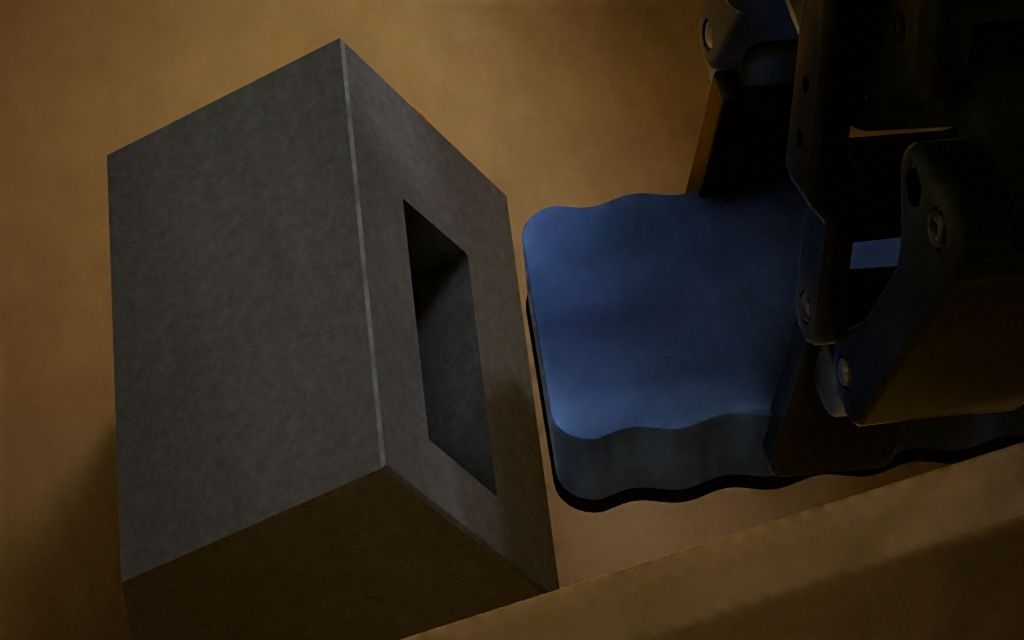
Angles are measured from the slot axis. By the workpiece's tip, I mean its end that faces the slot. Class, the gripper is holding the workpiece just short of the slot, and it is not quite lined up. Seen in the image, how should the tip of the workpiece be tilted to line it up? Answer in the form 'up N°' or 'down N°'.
down 16°

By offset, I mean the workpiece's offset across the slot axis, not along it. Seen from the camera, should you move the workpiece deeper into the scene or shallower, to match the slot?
Deeper

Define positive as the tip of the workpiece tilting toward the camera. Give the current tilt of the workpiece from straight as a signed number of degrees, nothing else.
23

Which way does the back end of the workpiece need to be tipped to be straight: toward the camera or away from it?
The back end needs to be tipped toward the camera.

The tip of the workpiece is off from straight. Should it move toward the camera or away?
away

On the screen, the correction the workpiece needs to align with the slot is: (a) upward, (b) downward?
(a) upward
